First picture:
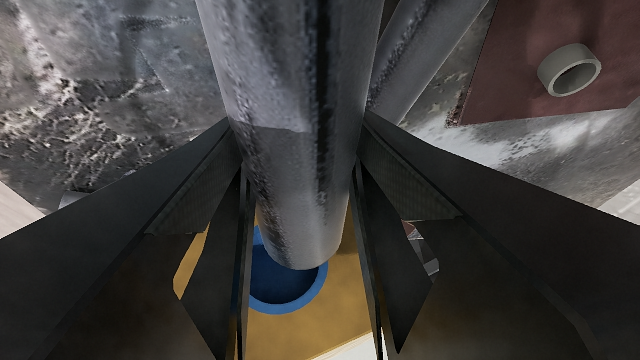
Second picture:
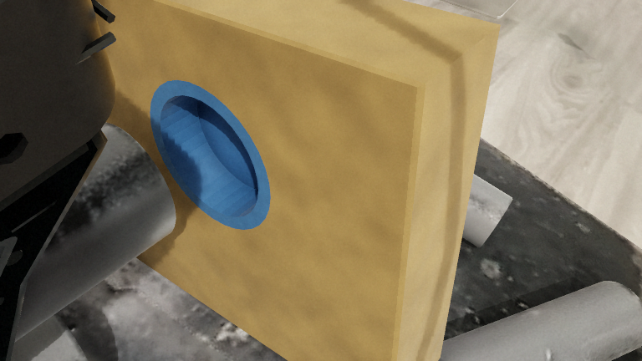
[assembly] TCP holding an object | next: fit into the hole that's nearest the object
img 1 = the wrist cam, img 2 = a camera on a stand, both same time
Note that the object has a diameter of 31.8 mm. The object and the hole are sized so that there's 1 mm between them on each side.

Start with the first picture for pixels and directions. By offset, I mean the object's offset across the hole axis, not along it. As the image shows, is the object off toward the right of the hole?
Yes
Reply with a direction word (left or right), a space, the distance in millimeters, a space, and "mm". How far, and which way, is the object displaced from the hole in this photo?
right 11.3 mm
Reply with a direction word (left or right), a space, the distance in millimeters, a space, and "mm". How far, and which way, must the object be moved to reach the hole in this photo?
left 11.3 mm
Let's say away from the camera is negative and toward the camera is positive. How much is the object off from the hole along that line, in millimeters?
-5.8 mm
